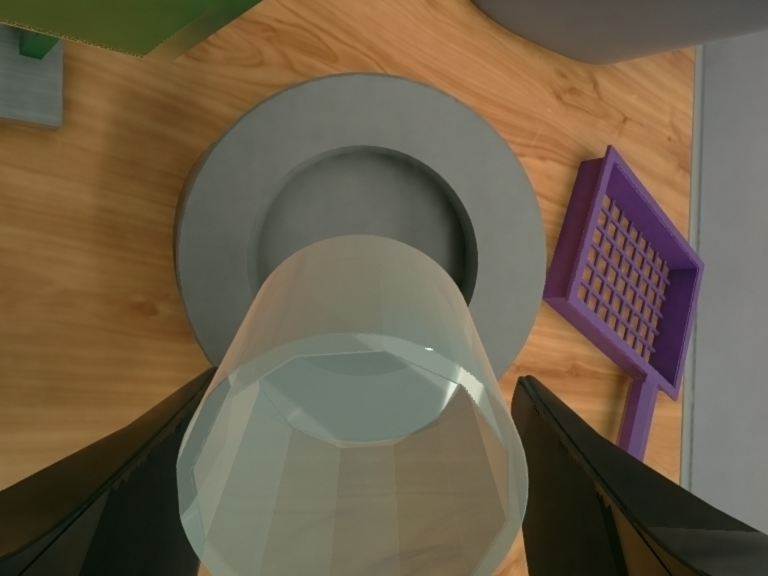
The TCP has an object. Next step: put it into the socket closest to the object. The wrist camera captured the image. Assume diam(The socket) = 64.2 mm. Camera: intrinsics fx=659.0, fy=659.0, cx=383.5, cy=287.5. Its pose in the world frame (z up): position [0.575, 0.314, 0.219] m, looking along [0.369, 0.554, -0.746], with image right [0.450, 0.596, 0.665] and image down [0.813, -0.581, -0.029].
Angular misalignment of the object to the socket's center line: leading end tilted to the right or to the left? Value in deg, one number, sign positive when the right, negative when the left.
1

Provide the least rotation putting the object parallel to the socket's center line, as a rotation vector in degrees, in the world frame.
[-6, -6, -7]

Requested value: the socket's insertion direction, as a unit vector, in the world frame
[0.26, 0.60, -0.76]

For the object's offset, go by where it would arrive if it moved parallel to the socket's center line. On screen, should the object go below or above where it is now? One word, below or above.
above

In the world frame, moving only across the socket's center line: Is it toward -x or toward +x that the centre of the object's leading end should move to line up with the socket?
-x

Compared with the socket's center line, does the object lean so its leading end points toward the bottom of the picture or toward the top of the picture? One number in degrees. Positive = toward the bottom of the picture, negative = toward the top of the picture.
-11

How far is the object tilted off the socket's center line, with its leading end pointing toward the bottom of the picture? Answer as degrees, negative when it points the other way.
-11

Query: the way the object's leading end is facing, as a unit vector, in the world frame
[0.09, 0.70, -0.71]
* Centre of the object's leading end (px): [360, 344]
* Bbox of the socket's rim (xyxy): [247, 145, 478, 375]
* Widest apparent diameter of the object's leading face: 226 px
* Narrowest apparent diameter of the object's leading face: 208 px
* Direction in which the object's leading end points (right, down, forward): [-0.02, -0.31, 0.95]
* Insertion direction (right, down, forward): [-0.04, -0.12, 0.99]
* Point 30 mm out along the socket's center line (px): [364, 273]

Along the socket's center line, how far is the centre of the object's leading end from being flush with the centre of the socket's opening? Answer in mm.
Hard to tell from nearly end-on: about 4 to 23 mm. A look from the side would help.
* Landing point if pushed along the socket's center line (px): [360, 336]
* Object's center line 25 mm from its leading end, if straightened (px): [360, 366]
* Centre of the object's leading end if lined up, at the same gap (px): [363, 266]
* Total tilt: 11 deg
